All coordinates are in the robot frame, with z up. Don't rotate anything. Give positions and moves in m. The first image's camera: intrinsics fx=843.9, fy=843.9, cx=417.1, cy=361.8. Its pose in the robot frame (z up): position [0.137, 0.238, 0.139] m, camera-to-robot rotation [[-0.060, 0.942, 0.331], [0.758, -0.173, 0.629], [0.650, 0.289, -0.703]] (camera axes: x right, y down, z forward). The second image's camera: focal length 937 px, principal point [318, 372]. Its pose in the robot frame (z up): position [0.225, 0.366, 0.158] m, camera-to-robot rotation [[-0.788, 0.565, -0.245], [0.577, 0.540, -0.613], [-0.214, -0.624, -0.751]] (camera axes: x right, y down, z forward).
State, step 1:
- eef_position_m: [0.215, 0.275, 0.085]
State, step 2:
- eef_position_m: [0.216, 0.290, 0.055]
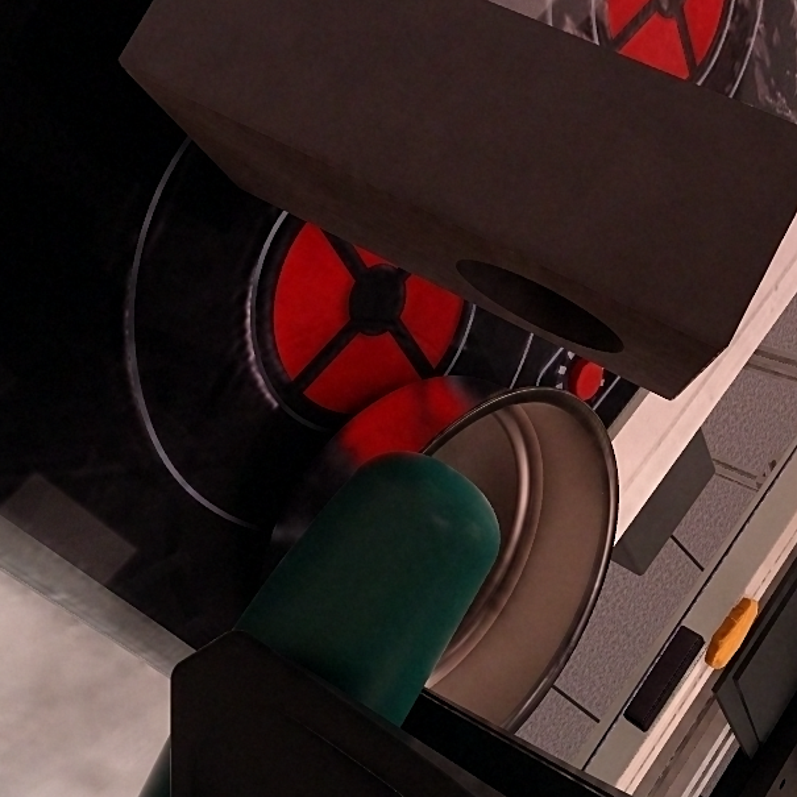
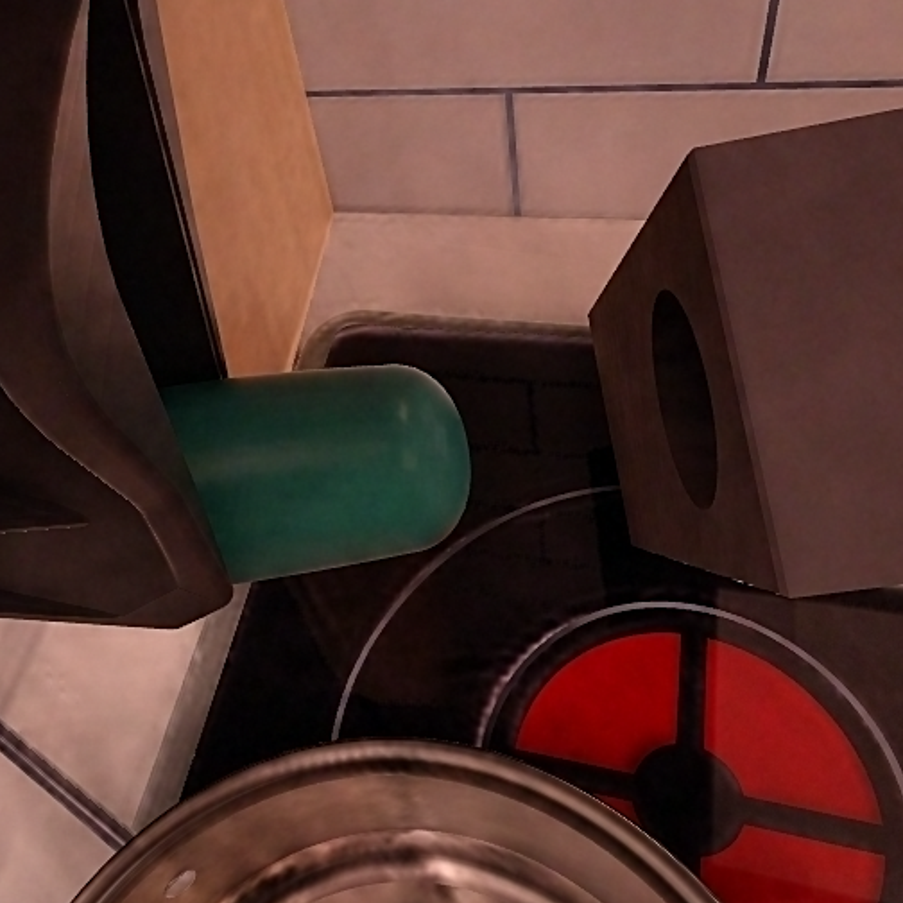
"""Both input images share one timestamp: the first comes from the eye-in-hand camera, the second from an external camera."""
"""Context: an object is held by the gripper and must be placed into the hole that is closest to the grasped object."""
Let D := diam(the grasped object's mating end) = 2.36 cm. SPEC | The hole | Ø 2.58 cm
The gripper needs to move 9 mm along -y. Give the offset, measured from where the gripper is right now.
[0.000, -0.009, 0.000]
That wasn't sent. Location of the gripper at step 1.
[0.215, 0.275, 0.085]
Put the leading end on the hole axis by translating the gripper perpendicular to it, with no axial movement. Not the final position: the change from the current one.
[-0.001, -0.001, 0.001]
